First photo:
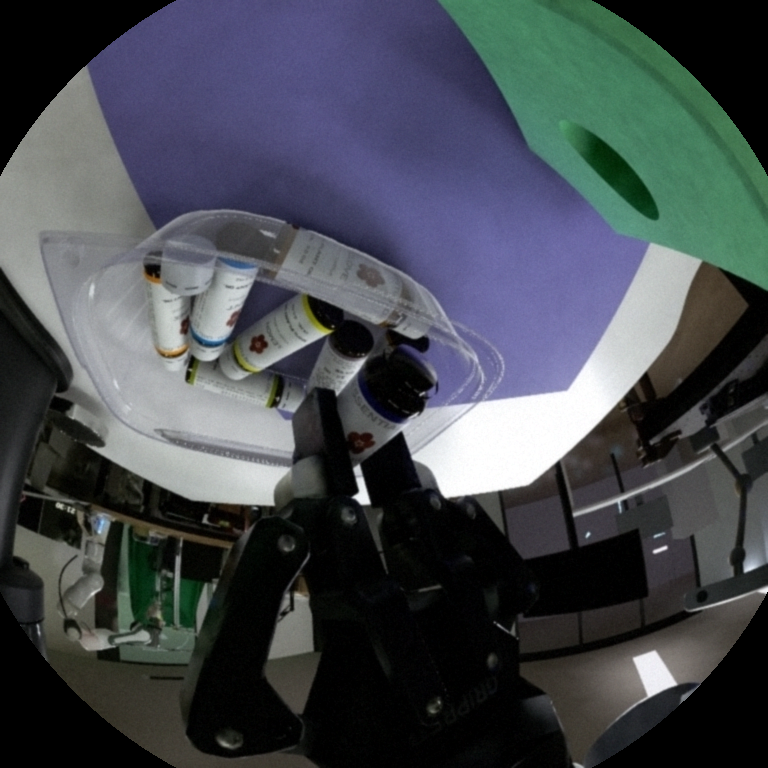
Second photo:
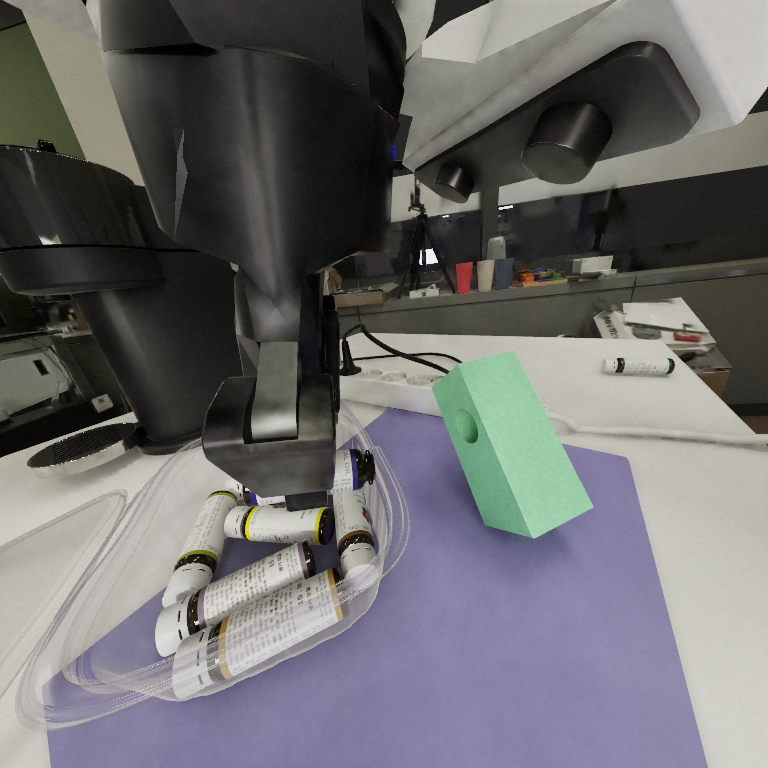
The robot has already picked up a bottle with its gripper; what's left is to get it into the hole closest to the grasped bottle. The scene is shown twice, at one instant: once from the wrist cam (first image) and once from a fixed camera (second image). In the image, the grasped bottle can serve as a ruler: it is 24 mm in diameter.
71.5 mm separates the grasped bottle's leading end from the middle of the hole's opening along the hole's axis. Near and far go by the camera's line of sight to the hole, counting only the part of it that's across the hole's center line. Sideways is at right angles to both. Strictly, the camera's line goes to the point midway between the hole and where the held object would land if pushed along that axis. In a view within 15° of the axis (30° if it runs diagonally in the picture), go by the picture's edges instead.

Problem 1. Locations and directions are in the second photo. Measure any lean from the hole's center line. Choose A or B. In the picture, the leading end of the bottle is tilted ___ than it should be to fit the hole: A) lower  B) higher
A
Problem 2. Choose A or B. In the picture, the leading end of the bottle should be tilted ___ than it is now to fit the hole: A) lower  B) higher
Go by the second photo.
B
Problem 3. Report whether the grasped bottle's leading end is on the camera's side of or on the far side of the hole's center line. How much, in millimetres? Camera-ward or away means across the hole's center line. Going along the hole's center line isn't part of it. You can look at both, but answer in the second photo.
camera's side, 1 mm
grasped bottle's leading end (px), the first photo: (416, 364)
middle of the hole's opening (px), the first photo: (610, 169)
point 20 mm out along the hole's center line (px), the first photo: (545, 234)
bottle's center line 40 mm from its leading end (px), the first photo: (348, 431)
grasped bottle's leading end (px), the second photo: (372, 466)
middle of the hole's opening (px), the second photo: (465, 425)
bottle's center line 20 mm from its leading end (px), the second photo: (340, 471)
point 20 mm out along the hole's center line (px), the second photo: (441, 433)
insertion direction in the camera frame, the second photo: [0.93, -0.22, 0.29]
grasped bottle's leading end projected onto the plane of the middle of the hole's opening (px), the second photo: (469, 433)
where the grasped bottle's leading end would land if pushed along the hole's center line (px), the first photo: (607, 175)
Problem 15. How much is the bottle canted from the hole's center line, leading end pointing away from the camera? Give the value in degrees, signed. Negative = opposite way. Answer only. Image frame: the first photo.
10.1
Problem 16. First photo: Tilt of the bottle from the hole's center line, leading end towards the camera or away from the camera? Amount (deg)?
away, 10.1 deg
